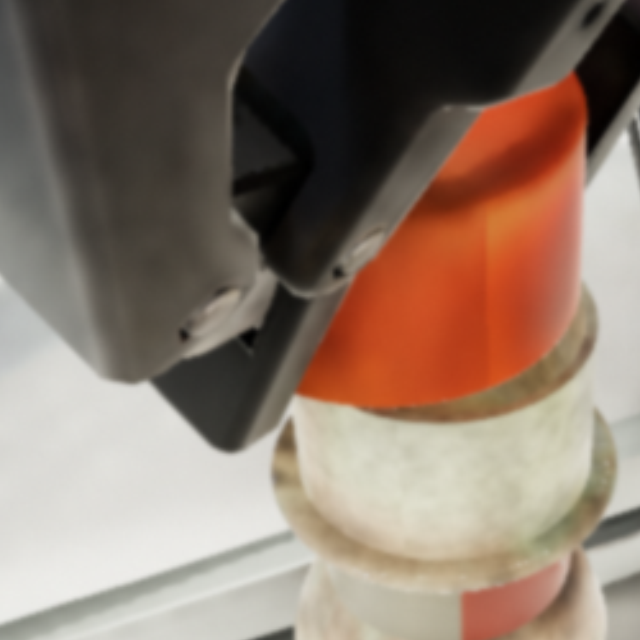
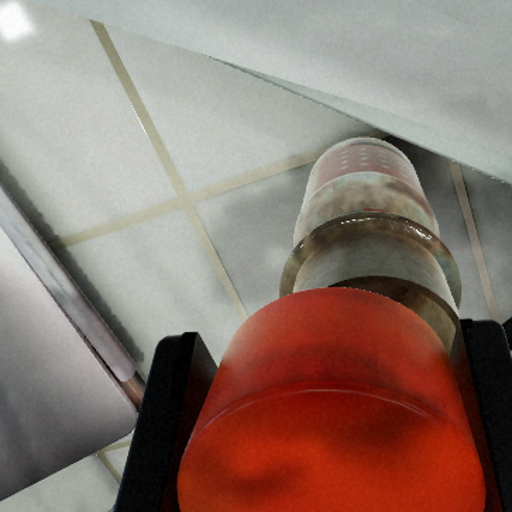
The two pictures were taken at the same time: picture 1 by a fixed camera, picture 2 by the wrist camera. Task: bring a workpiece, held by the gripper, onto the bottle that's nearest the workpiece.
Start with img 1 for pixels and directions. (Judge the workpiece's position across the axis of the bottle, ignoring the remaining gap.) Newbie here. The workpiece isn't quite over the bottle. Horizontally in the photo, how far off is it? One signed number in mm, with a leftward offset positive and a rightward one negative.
+5.5 mm
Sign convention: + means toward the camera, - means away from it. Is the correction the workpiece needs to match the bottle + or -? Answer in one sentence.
The correction is -.
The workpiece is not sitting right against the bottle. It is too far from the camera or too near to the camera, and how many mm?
Too near to the camera, by 4.9 mm.
